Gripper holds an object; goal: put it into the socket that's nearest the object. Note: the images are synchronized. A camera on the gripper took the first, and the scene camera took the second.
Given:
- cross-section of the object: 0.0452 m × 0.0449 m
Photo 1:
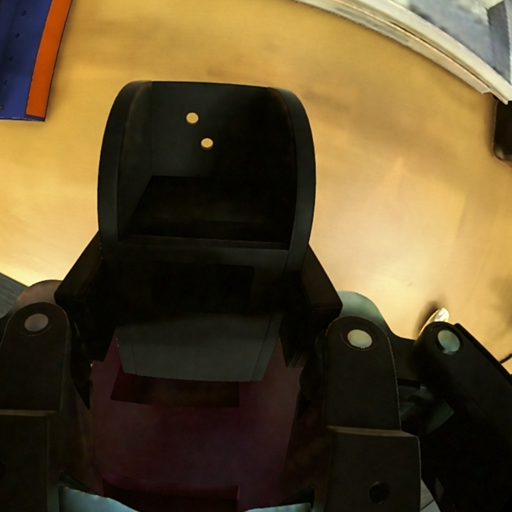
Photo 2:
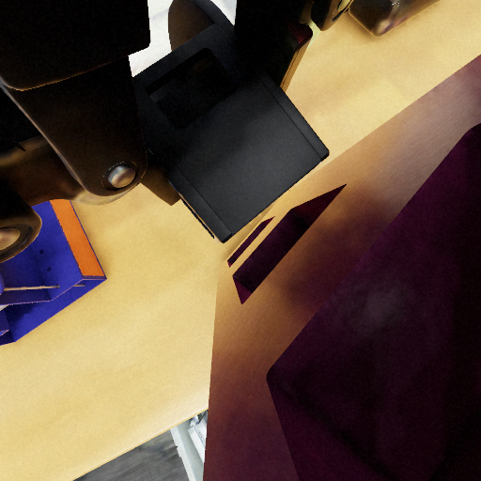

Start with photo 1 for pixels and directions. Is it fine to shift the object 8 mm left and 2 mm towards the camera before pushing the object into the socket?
Not yet. Tilt the object's rear end 8 degrees left, pivoting on its leading end. Turn it 2 degrees clockwise, as seen from its rear end. Then make that move, and push it straight in.
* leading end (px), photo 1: [195, 329]
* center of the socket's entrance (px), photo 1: [180, 354]
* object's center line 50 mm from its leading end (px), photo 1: [204, 206]
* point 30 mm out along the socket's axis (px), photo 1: [168, 300]
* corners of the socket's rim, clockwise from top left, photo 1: [137, 312], [238, 312], [240, 407], [109, 399]
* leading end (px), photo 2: [262, 210]
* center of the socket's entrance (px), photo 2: [274, 241]
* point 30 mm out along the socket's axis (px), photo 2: [217, 190]
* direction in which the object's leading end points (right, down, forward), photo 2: [0.64, 0.77, 0.06]
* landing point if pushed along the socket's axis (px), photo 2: [282, 229]
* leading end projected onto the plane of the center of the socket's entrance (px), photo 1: [198, 348]

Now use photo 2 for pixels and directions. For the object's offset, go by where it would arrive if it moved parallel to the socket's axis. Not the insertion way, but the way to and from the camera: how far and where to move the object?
5 mm closer to the camera
